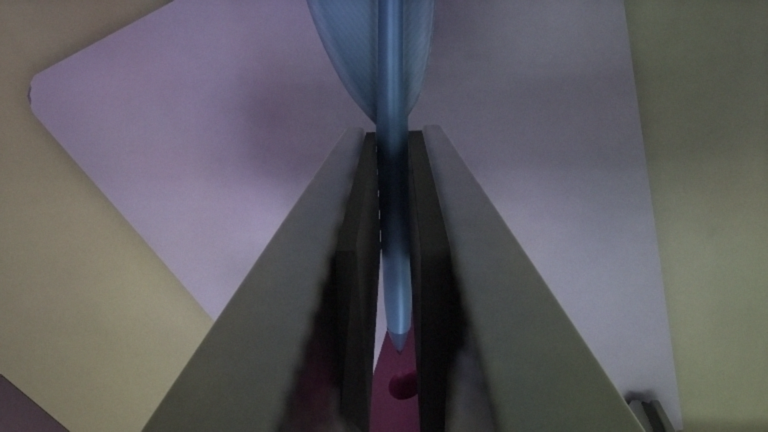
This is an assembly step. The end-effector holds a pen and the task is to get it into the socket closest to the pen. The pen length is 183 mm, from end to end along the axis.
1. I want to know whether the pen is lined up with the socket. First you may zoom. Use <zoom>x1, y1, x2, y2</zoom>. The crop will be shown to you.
<zoom>300, 212, 520, 432</zoom>
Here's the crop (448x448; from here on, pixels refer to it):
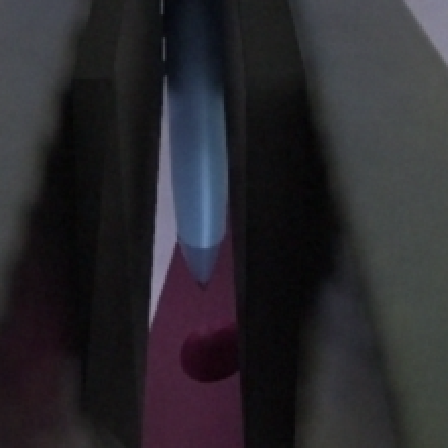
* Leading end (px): (203, 290)
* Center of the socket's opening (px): (215, 350)
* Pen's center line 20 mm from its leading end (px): (196, 157)
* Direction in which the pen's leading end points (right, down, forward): [0.06, 0.91, 0.41]
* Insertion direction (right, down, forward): [0.31, 0.82, 0.47]
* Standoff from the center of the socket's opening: 3.4 mm
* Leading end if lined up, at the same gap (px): (206, 332)
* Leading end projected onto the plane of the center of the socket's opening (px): (210, 307)
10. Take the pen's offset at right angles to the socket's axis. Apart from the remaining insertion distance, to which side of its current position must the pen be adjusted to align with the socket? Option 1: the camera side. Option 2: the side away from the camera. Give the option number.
1
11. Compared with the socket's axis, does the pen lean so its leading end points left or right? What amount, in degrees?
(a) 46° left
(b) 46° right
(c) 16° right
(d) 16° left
d
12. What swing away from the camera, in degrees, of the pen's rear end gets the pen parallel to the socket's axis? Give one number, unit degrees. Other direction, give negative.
-1
